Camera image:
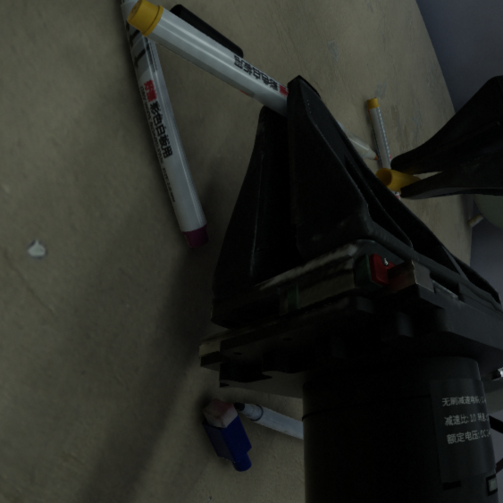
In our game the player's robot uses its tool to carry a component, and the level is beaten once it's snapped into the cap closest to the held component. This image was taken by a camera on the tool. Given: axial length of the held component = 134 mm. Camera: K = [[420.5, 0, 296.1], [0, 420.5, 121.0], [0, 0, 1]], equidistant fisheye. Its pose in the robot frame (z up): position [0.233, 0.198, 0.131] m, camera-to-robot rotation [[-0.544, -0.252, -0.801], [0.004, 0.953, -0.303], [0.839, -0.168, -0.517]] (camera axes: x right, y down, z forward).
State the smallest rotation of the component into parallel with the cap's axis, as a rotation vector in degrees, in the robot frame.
[1, -4, 11]
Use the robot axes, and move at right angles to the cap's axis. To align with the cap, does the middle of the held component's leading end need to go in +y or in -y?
+y
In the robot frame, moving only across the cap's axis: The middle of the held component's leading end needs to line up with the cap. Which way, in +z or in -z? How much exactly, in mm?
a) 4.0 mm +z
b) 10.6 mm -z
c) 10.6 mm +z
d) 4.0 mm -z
d
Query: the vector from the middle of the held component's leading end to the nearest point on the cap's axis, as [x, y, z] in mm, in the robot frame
[-0.4, 7.2, -4.0]
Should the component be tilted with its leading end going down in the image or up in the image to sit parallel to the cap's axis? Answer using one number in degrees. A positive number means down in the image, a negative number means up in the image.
-9
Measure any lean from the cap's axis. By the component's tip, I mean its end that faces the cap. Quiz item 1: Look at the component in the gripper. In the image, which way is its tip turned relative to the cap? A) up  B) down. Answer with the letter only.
B
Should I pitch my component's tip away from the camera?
Yes.
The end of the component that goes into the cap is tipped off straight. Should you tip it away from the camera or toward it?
away
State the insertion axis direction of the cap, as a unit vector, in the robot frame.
[-0.99, 0.00, 0.11]
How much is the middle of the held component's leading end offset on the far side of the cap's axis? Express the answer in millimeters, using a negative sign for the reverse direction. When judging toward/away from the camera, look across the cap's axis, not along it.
-0.9
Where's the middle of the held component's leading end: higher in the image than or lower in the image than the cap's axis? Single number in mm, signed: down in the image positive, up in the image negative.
-8.2
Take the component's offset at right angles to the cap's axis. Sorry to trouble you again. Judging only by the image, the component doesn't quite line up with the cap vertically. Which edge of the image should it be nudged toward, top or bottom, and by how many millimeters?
Bottom, 8.2 mm
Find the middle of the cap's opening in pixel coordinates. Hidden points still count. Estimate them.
[383, 177]
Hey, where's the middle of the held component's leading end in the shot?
[377, 159]
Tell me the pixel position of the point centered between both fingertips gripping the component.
[303, 111]
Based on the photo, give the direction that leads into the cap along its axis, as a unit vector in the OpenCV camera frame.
[0.63, 0.23, 0.74]
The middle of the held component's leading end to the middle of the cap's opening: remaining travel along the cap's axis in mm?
13.3 mm
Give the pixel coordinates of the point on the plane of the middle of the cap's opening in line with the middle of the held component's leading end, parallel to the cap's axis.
[389, 163]
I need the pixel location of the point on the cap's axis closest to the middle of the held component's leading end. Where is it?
[370, 174]
